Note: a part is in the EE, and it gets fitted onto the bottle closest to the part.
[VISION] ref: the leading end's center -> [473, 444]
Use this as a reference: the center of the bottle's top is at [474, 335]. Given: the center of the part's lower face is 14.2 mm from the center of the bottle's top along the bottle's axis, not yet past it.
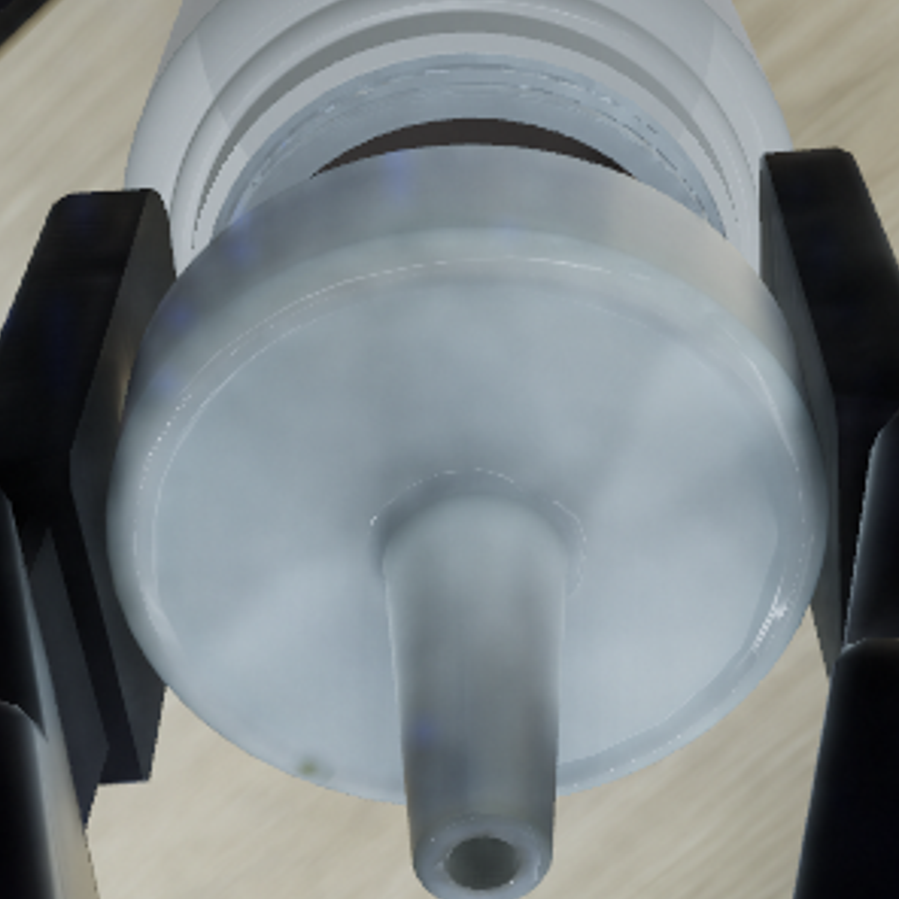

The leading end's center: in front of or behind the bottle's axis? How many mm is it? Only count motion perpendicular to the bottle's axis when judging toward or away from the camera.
0.2 mm behind
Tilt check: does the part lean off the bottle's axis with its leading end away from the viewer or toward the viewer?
toward
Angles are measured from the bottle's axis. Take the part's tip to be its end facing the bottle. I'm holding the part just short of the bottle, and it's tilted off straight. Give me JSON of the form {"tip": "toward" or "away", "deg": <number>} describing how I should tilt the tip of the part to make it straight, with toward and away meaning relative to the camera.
{"tip": "away", "deg": 5}
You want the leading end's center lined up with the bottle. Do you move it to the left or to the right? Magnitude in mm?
0.4 mm right
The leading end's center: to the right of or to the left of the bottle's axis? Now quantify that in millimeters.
0.4 mm left
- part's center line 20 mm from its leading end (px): [478, 666]
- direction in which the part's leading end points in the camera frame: [-0.12, -0.52, 0.85]
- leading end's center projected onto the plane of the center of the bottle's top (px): [469, 337]
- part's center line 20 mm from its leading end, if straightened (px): [481, 639]
